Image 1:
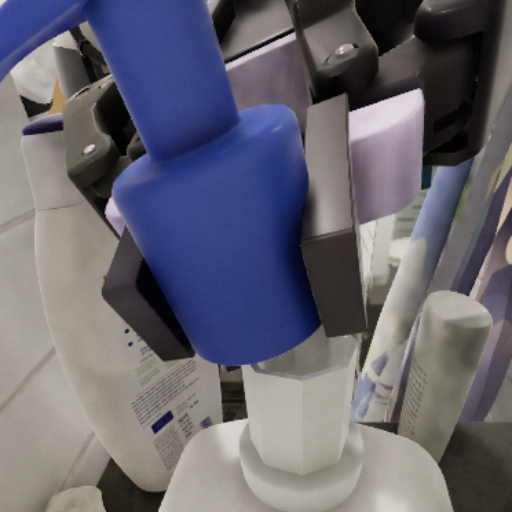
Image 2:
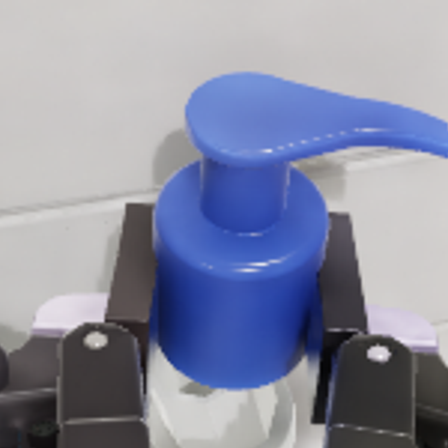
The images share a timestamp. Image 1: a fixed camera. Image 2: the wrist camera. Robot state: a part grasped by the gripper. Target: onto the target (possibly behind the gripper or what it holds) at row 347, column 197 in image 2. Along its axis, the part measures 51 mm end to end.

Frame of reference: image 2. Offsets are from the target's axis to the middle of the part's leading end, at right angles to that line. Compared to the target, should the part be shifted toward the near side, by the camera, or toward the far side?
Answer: Toward the far side, 2 mm.
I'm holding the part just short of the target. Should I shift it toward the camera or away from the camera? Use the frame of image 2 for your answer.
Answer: I should shift it away from the camera.
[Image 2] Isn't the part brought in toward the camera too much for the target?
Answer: Yes
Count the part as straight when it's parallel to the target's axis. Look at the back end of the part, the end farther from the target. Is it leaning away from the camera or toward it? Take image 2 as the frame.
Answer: Away
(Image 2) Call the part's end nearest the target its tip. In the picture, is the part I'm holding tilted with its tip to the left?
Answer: Yes
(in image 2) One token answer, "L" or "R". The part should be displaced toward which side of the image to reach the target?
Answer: L
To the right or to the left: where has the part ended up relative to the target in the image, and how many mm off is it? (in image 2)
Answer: To the right, 8 mm
